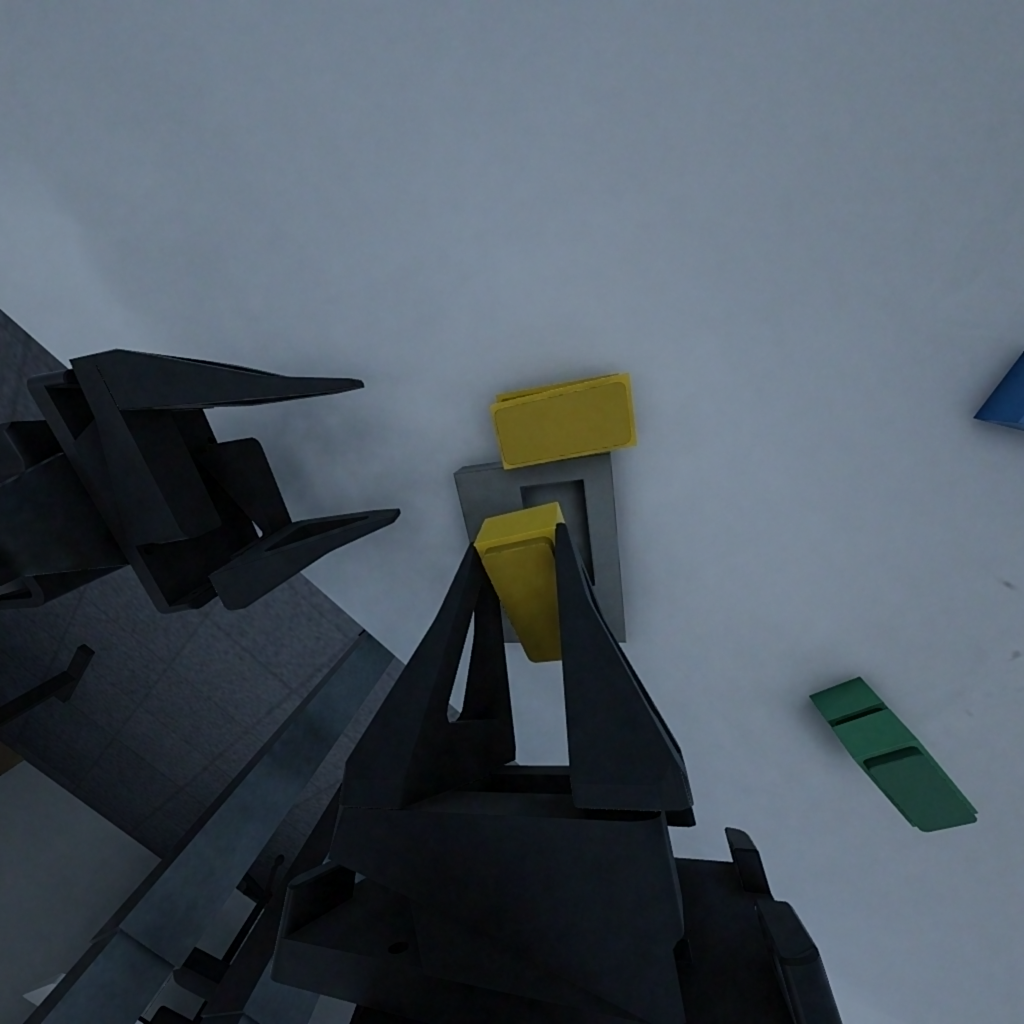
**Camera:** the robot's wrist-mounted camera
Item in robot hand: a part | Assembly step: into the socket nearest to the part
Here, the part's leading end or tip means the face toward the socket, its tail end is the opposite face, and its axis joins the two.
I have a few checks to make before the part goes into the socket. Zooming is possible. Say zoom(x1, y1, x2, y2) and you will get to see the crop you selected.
zoom(410, 390, 770, 750)
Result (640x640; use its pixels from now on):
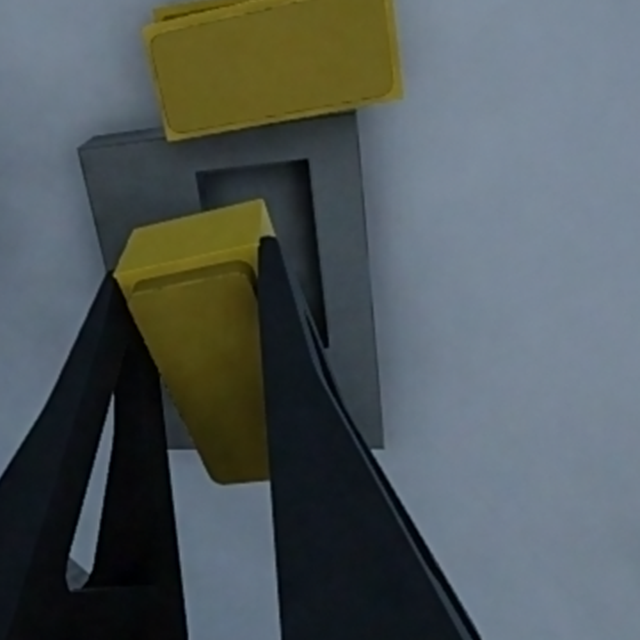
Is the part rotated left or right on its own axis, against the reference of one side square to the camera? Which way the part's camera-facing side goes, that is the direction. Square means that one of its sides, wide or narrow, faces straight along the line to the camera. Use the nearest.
left
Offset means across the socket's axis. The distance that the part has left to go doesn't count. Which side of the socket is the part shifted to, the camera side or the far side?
The camera side, 9 mm.
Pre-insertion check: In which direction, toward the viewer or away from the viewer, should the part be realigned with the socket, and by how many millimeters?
Away from the viewer, 9 mm
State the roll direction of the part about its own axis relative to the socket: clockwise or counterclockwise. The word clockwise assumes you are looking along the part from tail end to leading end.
counterclockwise
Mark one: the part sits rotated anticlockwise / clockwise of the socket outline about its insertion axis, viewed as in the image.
anticlockwise
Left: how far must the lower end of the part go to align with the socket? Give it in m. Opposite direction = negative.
-0.004
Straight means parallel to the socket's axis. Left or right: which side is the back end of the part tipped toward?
Right
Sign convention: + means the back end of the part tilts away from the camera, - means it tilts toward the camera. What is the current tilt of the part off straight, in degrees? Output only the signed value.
+8.2
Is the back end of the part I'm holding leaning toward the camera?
No.
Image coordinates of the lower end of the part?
[237, 321]
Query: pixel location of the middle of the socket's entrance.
[264, 262]
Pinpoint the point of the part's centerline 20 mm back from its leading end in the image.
[230, 379]
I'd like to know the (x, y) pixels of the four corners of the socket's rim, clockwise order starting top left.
[194, 171], [308, 158], [329, 348], [226, 352]
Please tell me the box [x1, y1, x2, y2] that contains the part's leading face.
[133, 197, 331, 419]
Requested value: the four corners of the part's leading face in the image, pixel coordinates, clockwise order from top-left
[133, 229], [262, 197], [331, 405], [217, 419]
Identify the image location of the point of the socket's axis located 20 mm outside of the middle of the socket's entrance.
[259, 290]
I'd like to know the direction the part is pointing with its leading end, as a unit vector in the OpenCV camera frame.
[0.16, -0.49, 0.86]
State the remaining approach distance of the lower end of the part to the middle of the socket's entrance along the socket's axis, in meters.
0.056 m
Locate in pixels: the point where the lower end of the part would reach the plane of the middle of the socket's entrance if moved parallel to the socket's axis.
[256, 237]
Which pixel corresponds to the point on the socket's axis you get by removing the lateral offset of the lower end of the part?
[248, 354]
